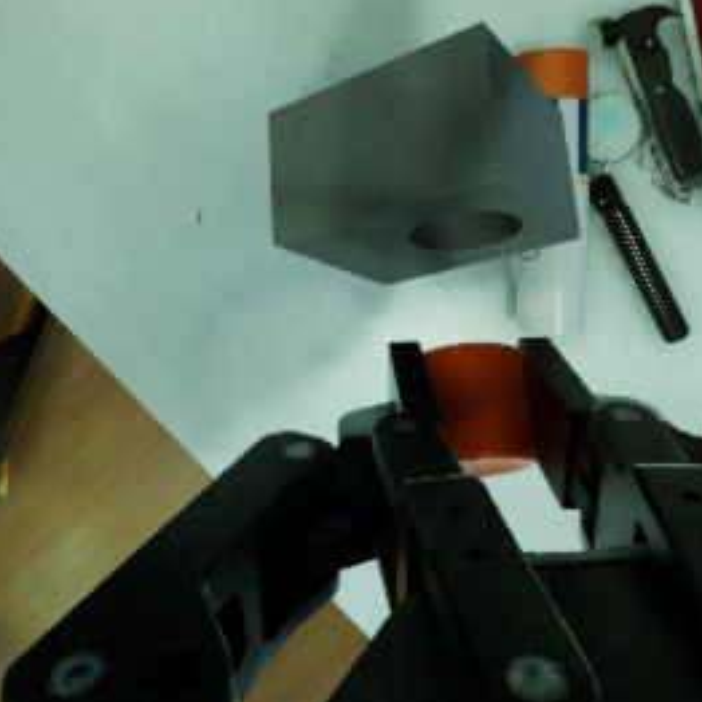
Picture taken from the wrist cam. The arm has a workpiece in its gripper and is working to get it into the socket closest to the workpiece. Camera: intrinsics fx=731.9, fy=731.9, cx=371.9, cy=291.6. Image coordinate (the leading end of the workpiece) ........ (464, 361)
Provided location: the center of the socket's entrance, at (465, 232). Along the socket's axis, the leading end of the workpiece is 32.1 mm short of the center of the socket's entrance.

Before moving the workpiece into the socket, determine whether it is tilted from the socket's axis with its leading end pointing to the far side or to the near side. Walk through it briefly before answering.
If it were straight, the workpiece would be seen about 81° from end-on
It's seen about 73° from end-on
Its back end leans 81 - 73 = 8° to the near side, so its leading end points to the far side
Answer: Far side
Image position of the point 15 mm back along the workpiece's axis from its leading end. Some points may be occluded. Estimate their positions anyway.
(472, 423)
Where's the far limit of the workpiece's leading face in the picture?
(467, 377)
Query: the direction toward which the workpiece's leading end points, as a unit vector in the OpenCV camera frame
[-0.06, -0.92, 0.40]
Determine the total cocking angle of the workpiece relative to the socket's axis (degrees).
8
